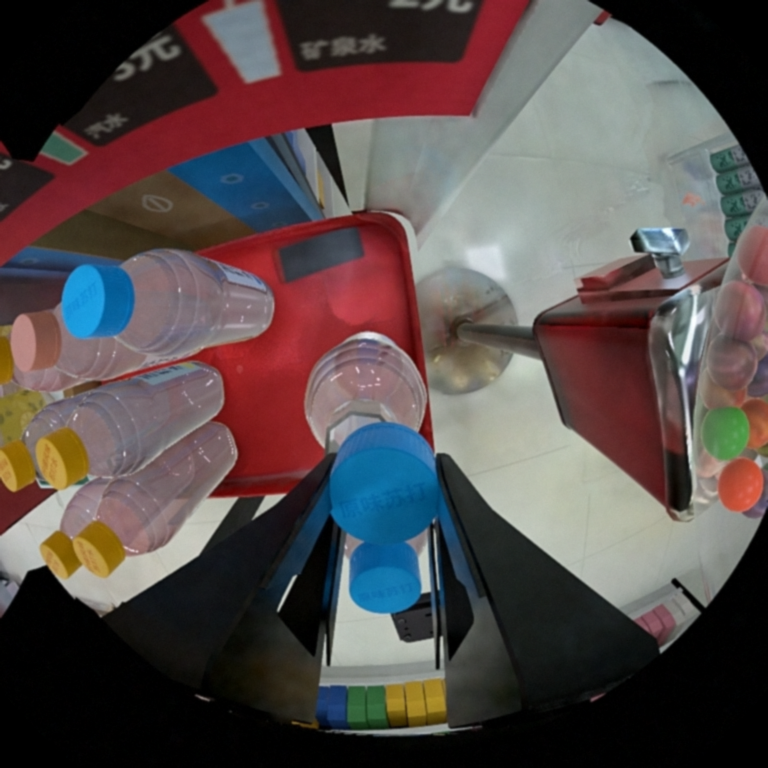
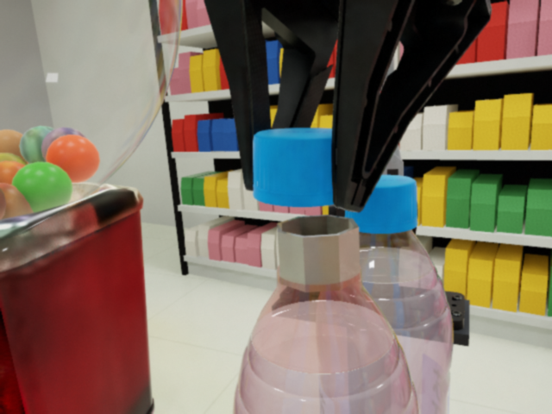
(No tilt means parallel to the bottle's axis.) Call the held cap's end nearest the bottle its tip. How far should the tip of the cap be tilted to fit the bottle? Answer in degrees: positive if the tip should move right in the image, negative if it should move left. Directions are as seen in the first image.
-4°
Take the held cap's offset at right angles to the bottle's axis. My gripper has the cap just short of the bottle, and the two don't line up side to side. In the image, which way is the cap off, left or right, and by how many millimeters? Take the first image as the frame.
Right, 8 mm
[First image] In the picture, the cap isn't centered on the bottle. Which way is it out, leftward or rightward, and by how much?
Rightward, 8 mm
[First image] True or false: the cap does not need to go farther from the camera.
True
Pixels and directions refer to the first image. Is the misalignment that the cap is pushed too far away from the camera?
Yes
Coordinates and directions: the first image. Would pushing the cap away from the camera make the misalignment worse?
Yes
